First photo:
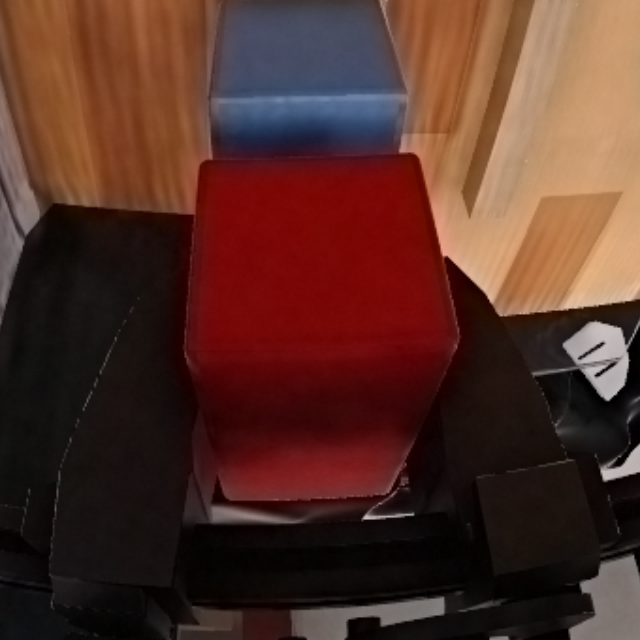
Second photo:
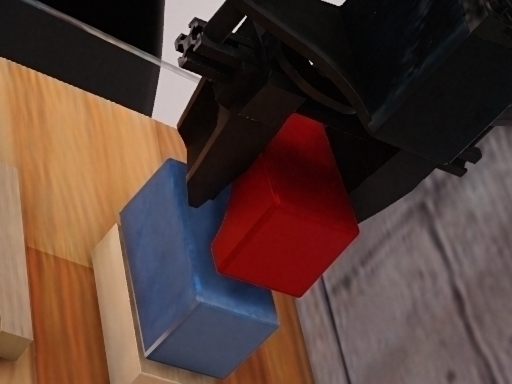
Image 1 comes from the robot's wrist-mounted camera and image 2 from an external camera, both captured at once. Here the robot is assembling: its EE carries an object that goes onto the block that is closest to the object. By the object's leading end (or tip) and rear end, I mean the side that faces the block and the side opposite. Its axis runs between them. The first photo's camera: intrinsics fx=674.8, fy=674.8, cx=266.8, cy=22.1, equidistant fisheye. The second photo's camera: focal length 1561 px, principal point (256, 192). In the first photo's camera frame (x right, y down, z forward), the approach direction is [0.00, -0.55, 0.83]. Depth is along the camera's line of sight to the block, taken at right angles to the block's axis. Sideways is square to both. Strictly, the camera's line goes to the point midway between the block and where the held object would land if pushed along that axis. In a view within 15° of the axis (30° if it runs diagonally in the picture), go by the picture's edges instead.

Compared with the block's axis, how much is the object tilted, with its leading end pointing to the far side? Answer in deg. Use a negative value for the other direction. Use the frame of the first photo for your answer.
-1

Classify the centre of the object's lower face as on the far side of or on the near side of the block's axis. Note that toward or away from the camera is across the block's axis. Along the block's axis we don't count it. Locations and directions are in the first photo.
far side

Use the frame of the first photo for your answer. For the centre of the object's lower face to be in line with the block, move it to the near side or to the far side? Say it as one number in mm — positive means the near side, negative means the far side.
4
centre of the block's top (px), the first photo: (302, 227)
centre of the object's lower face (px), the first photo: (305, 279)
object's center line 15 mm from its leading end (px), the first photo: (309, 358)
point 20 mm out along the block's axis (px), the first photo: (307, 327)
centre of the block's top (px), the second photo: (224, 238)
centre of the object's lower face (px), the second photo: (237, 211)
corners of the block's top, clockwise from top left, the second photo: (167, 153), (246, 182), (285, 328), (199, 301)
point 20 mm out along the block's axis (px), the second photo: (263, 194)
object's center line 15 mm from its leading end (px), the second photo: (266, 177)
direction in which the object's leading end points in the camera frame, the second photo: [-0.57, 0.66, 0.50]
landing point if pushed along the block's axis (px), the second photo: (221, 229)
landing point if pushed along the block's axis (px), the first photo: (303, 241)
